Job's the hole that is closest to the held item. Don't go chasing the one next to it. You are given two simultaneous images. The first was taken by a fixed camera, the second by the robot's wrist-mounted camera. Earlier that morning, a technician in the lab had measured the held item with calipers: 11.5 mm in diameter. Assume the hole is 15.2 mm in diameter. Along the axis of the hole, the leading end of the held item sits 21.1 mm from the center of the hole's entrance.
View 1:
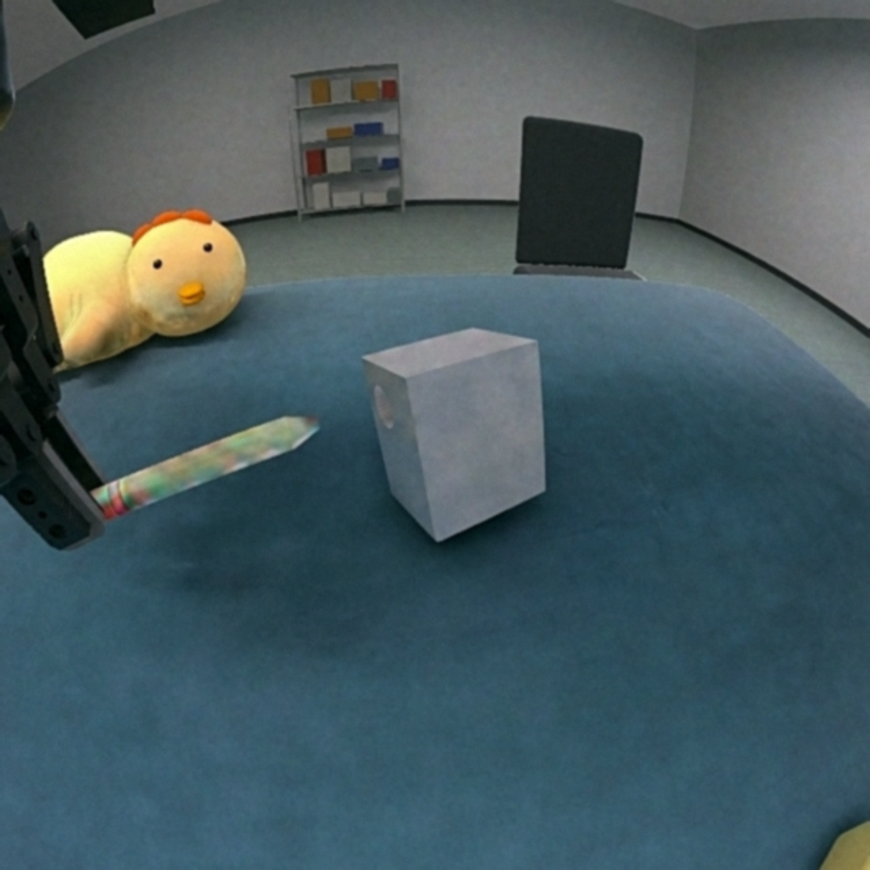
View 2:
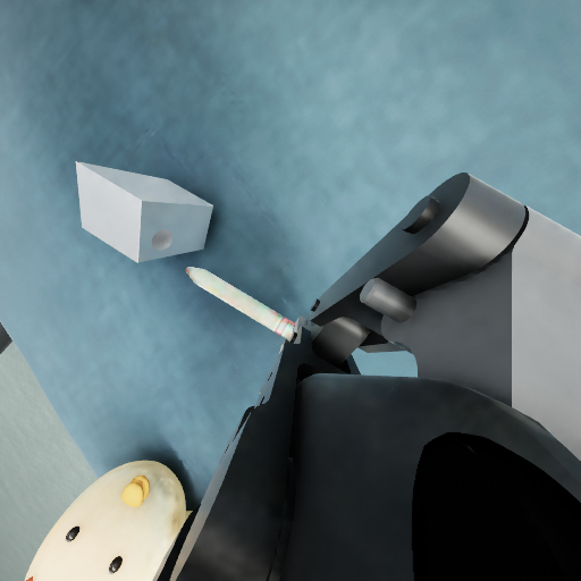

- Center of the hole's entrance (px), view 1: (383, 407)
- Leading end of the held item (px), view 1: (318, 422)
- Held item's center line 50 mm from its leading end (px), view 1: (185, 471)
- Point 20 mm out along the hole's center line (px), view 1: (327, 425)
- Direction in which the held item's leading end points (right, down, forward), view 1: [0.87, -0.33, 0.36]
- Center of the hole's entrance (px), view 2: (162, 240)
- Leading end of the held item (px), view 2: (187, 269)
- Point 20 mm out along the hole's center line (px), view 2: (186, 254)
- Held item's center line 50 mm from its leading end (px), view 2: (248, 305)
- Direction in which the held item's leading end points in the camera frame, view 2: [-0.86, -0.50, 0.08]
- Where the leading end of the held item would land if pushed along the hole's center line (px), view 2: (163, 254)
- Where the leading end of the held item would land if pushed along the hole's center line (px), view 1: (373, 404)
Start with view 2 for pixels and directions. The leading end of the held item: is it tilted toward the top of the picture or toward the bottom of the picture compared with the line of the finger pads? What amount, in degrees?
0 degrees
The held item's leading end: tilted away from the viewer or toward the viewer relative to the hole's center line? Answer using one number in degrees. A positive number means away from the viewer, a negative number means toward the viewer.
-1
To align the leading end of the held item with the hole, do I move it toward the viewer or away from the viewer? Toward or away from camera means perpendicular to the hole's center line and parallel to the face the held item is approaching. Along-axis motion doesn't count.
Toward
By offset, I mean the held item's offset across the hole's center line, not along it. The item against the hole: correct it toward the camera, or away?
toward the camera
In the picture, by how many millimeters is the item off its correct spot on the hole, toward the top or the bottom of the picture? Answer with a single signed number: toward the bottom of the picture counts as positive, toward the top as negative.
+7.6 mm
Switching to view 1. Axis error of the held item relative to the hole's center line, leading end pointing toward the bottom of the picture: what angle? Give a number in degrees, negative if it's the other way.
-1
